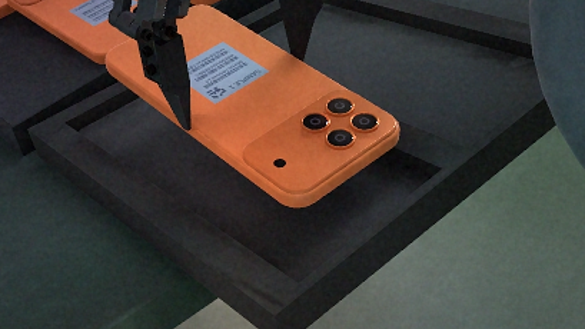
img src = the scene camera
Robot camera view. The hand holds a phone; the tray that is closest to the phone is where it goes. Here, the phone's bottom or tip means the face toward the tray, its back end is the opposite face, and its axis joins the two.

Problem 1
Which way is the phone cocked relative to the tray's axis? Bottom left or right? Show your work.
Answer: Bottom at [244, 101]
10 mm back along its center line: [242, 86]
If it were straight, that would be at [240, 85]
The difference has a component of 2.0 px right
At about 1.9 px/mm, that's 2.0 / 1.9 = 1.1 mm
Its back end leans asin(1.1 / 10) = 6° that way, so its bottom points left
=> Left
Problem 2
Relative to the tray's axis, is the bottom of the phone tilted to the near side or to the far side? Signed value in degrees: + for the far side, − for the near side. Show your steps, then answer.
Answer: If it were straight, the phone would be seen about 60° from end-on
It's seen about 51° from end-on
Its back end leans 60 - 51 = 9° to the near side, so its bottom points to the far side
=> 9
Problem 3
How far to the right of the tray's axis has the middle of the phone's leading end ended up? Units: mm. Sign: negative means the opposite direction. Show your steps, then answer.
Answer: Bottom at [244, 101], tray at [232, 146]
Gap along the axis ≈ 25.1 mm
Pushed straight in, it lands at [252, 140]
Its miss has a component of 21.7 px right
Scale that way ≈ 1.82 px/mm
Offset = 21.7 / 1.82 = 11.9 mm
=> 11.9
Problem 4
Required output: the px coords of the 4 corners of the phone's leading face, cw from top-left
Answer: [100, 68], [203, 12], [407, 138], [296, 217]
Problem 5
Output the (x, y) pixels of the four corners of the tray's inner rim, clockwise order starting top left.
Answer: [62, 125], [188, 56], [448, 173], [298, 283]
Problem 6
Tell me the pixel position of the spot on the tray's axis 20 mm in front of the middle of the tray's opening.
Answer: [224, 116]
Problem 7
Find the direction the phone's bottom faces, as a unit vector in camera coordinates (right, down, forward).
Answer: [0.07, 0.69, 0.72]
